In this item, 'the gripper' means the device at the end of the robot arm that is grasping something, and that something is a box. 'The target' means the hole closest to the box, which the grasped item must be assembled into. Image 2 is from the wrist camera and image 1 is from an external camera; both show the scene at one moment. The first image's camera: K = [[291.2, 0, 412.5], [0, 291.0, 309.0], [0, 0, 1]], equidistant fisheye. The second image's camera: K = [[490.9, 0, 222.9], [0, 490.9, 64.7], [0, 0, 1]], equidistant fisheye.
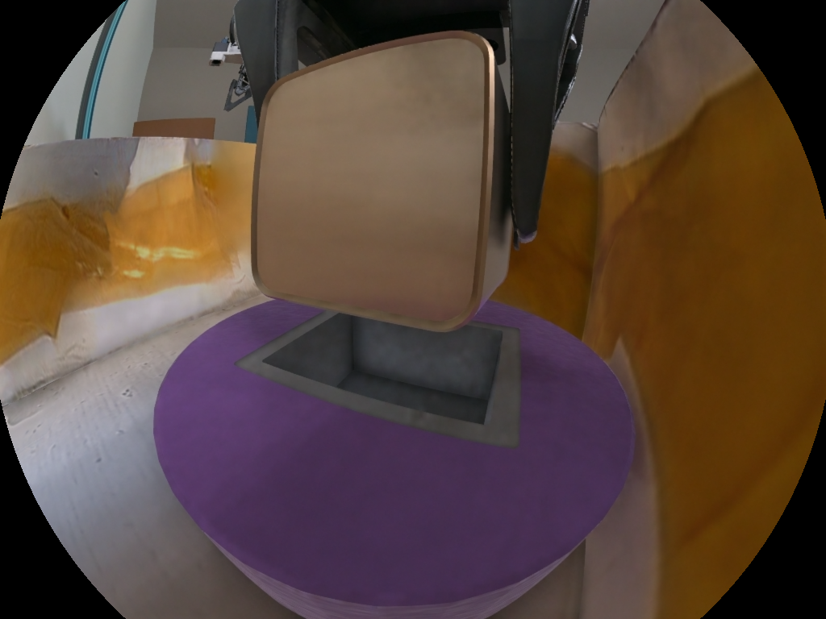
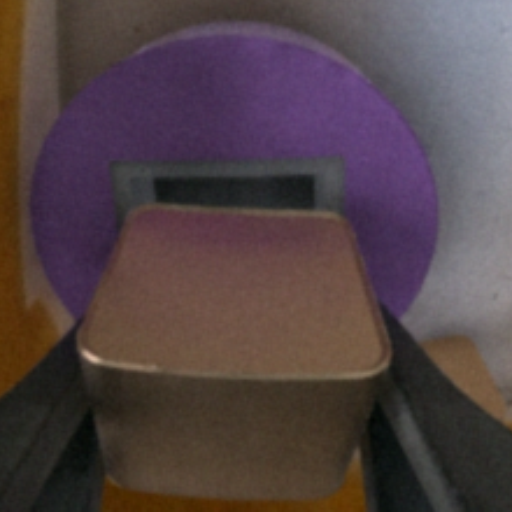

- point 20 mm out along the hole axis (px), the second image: [223, 297]
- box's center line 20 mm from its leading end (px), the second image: [233, 340]
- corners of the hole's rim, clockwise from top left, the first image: [259, 360], [351, 305], [503, 331], [492, 426]
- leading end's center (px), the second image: [236, 279]

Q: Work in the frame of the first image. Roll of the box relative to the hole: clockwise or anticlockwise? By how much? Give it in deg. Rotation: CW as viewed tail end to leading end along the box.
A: 5 degrees clockwise
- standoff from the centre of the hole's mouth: 12.2 mm

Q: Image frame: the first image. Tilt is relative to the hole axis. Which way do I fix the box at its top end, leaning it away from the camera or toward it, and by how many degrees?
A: Toward the camera, 4°
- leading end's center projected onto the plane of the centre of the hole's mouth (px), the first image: [389, 343]

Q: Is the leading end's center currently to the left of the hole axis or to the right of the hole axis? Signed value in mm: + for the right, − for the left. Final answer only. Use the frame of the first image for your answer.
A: -1.9

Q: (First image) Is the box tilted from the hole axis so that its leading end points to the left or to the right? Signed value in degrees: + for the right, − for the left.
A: 0
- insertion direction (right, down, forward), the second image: [0.07, -0.18, 0.98]

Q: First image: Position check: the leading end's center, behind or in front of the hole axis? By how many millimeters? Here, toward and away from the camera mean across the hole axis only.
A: 1.2 mm behind
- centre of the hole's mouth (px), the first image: [397, 345]
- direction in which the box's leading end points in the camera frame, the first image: [-0.06, 0.96, 0.26]
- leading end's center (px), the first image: [390, 293]
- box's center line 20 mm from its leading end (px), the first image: [395, 202]
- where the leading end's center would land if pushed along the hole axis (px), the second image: [238, 252]

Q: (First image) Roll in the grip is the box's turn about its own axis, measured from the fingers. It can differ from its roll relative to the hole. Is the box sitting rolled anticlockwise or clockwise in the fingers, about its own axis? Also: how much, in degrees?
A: 3 degrees clockwise
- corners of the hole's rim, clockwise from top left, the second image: [128, 176], [326, 173], [320, 310], [146, 310]
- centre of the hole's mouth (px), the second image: [229, 250]
